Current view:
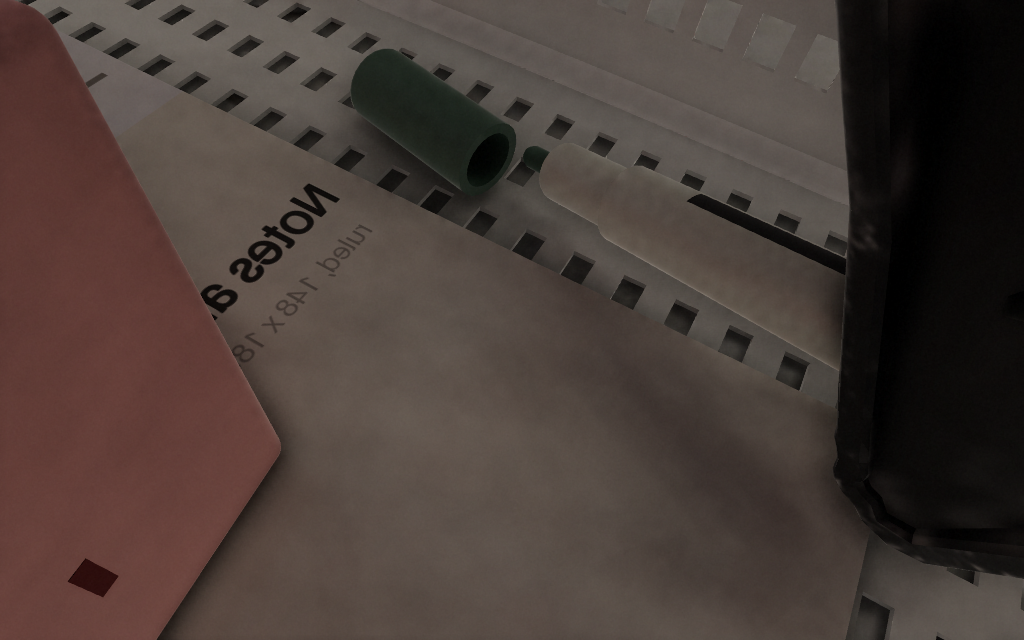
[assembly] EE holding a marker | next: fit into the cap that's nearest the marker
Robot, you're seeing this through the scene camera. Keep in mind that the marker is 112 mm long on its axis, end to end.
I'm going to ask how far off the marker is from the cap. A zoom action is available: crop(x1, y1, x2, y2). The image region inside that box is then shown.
crop(460, 70, 690, 300)
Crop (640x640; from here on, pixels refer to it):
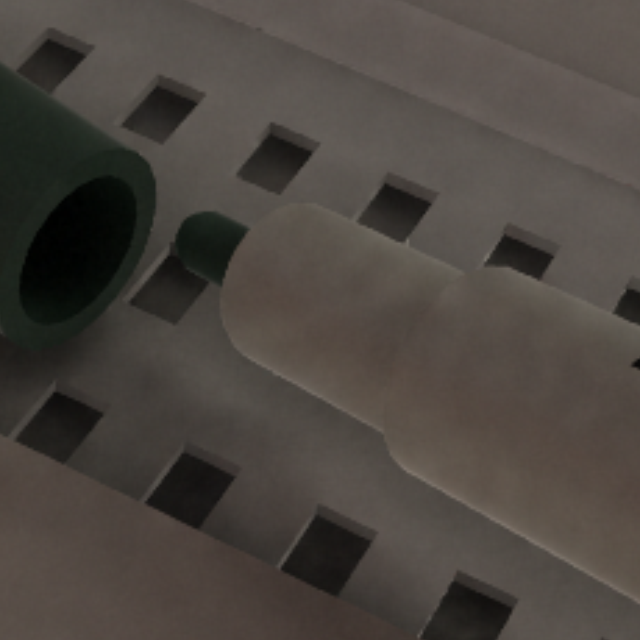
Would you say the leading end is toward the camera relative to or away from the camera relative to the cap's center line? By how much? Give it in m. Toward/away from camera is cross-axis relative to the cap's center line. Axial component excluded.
away, 0.005 m
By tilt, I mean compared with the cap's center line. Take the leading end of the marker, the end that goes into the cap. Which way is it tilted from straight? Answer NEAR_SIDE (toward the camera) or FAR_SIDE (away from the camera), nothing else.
FAR_SIDE
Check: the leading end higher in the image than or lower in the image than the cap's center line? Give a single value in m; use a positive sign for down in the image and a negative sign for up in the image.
-0.005
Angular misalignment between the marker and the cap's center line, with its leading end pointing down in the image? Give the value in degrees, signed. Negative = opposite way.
4.8
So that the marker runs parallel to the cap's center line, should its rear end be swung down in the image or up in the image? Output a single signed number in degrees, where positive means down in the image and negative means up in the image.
4.8
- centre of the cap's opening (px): x=79, y=251
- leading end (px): x=189, y=234
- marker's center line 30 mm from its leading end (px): x=556, y=420
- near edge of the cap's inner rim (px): x=39, y=226
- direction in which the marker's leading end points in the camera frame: [-0.63, -0.48, 0.61]
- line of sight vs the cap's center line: 58.0 degrees
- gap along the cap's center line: 0.003 m
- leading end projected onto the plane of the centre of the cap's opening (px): x=152, y=209
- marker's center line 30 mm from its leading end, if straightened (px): x=574, y=495
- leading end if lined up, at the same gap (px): x=116, y=278
